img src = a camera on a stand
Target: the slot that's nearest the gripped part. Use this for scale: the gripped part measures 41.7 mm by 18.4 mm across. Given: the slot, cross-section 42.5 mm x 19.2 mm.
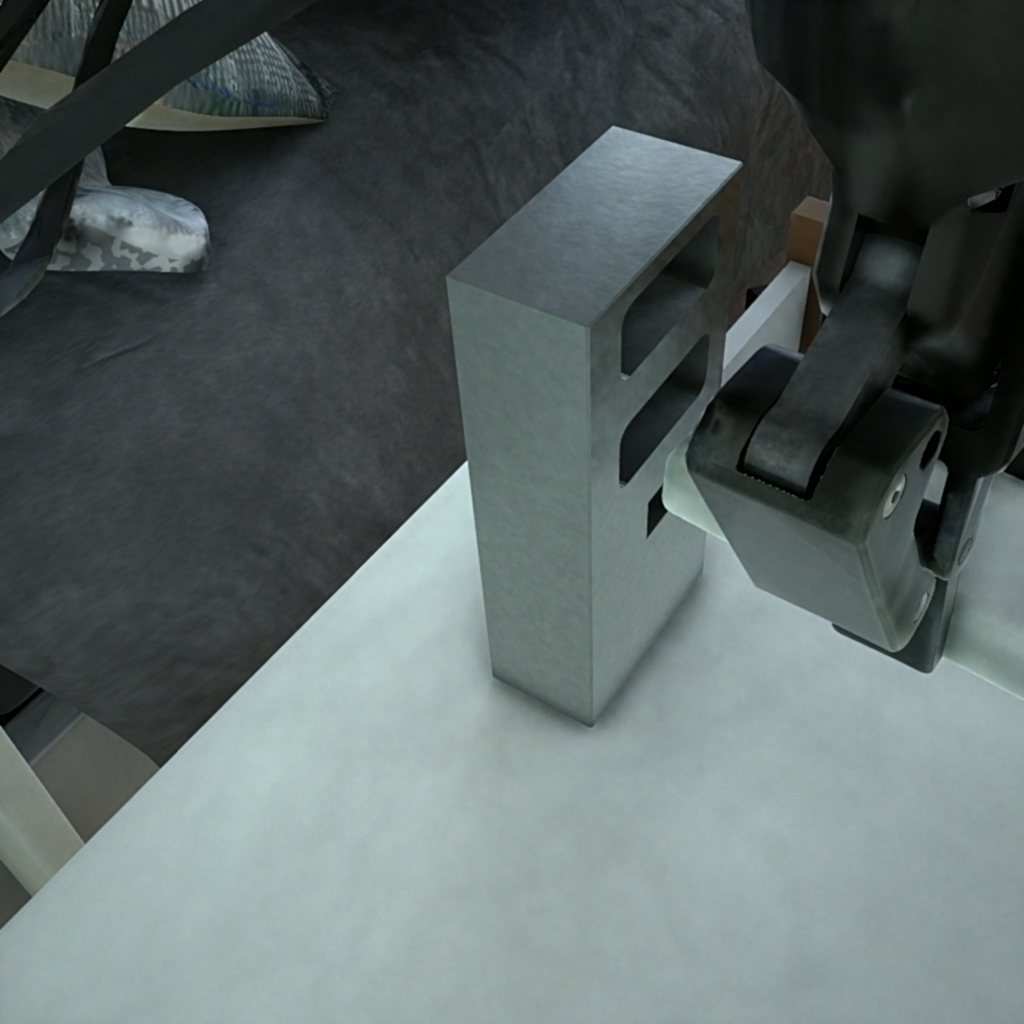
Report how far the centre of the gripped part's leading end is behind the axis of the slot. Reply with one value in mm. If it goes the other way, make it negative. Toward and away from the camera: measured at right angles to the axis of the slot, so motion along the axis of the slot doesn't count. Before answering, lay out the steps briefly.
Leading end at [707, 431], slot at [665, 408]
Gap along the axis ≈ 10.9 mm
Pushed straight in, it lands at [665, 414]
Its miss has a component of 1.8 px away from the viewer
Scale that way ≈ 1.43 px/mm
Offset = 1.8 / 1.43 = 1.3 mm
So: +1.3

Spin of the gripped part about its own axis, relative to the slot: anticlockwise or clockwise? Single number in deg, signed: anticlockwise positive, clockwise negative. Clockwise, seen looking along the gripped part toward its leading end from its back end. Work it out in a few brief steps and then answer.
Across its leading end, its midline runs from [659, 481] to [751, 384]
Matched to the slot, that would run from [659, 482] to [751, 383]
So it's rolled about 1° clockwise
So: -1

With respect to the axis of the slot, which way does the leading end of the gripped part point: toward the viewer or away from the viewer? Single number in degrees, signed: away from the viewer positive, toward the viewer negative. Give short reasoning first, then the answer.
If it were straight, the gripped part would be seen about 73° from end-on
It's seen about 72° from end-on
Its back end leans 73 - 72 = 1° toward the viewer, so its leading end points away from the viewer
So: +1
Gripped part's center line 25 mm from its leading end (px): [804, 478]
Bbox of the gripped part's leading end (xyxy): [656, 358, 756, 506]
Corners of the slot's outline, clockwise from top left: [710, 325], [705, 387], [618, 494], [619, 433]
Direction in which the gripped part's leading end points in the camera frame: [-0.79, -0.45, 0.42]
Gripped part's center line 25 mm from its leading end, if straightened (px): [809, 470]
